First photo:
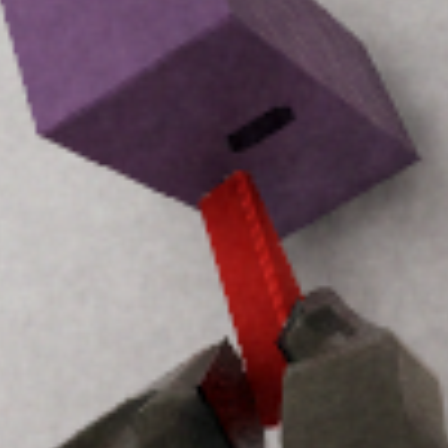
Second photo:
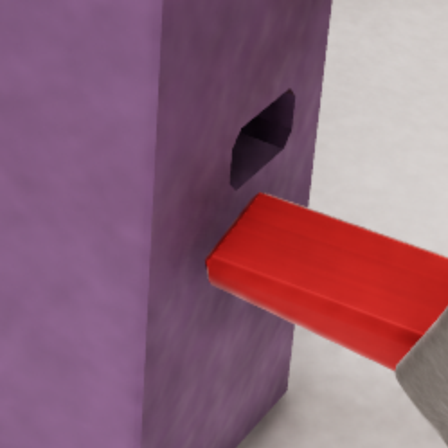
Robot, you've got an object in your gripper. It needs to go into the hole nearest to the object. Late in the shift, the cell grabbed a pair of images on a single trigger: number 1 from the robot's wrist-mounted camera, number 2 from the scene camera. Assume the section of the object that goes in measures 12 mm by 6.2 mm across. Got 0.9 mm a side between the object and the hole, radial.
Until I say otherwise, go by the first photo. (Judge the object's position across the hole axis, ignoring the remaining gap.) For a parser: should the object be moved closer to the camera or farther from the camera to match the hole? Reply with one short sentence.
It should be moved closer to the camera.

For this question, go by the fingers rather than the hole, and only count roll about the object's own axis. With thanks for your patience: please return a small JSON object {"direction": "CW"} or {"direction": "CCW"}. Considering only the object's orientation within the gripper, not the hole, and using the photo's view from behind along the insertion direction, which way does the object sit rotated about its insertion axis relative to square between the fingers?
{"direction": "CCW"}

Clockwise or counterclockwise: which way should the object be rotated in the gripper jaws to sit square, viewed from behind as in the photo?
Clockwise

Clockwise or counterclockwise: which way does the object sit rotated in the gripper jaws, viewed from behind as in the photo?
Counterclockwise

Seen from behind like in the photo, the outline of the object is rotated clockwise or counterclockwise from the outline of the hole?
counterclockwise

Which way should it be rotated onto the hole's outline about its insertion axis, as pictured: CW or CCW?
CW

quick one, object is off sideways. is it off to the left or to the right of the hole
to the left

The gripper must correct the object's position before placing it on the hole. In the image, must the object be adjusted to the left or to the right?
To the right
